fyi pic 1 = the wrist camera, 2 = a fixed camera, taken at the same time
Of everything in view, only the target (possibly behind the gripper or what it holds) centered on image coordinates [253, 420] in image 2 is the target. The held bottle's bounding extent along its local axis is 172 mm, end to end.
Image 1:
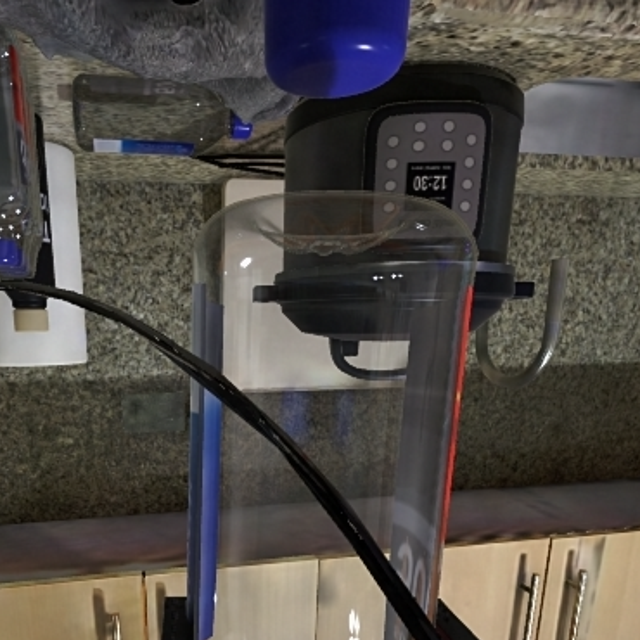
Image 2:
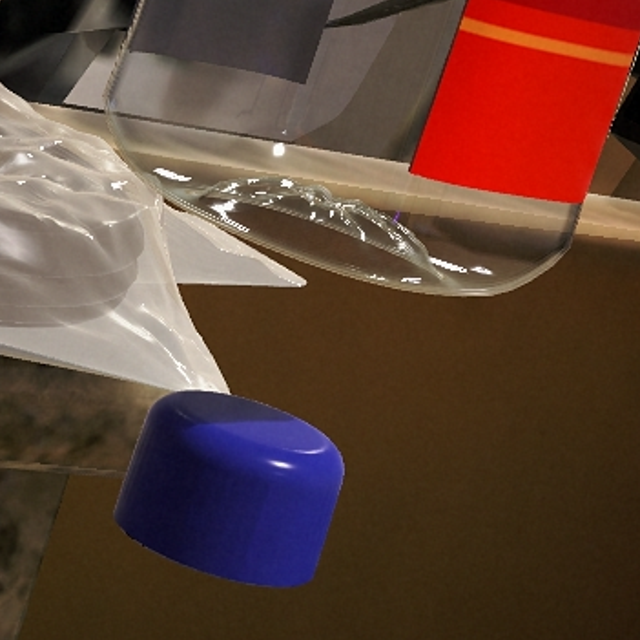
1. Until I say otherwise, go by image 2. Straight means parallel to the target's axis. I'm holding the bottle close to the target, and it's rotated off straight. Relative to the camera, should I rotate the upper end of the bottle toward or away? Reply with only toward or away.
toward

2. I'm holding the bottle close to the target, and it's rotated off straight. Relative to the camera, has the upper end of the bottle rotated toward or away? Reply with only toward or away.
away

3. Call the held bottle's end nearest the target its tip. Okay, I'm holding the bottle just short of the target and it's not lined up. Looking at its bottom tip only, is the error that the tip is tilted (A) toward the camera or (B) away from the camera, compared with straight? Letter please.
A
